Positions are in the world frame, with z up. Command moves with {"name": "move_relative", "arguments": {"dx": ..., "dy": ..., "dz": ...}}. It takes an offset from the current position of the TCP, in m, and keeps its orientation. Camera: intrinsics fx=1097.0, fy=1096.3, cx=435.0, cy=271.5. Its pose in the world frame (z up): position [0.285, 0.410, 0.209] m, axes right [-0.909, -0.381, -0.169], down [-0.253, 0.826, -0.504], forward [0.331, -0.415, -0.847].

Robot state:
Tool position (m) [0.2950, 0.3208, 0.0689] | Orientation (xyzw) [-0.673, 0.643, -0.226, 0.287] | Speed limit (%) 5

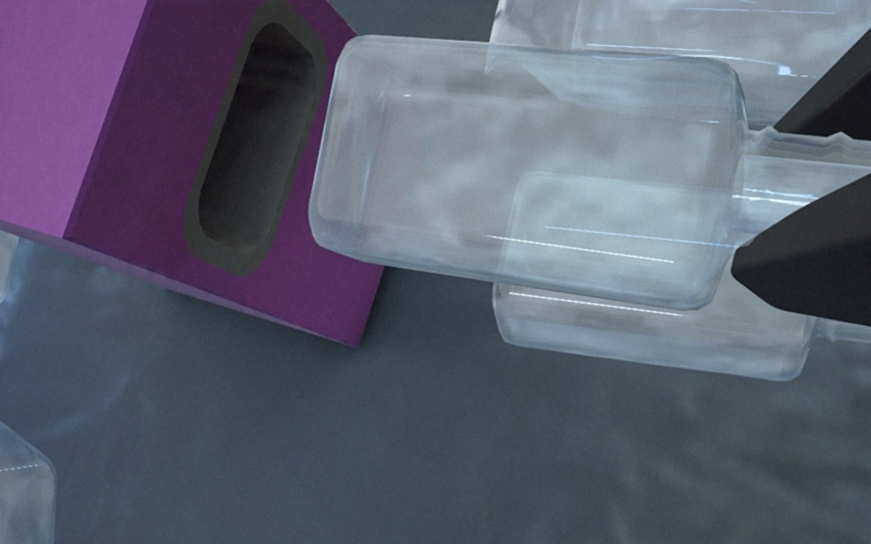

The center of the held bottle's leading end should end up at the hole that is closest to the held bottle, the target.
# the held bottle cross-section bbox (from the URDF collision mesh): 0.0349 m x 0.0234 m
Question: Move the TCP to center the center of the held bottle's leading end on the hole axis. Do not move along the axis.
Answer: {"name": "move_relative", "arguments": {"dx": 0.0000, "dy": 0.0040, "dz": 0.0025}}
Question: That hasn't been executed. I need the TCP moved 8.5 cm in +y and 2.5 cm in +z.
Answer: {"name": "move_relative", "arguments": {"dx": 0.0000, "dy": 0.0850, "dz": 0.0250}}
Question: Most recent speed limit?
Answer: 5%
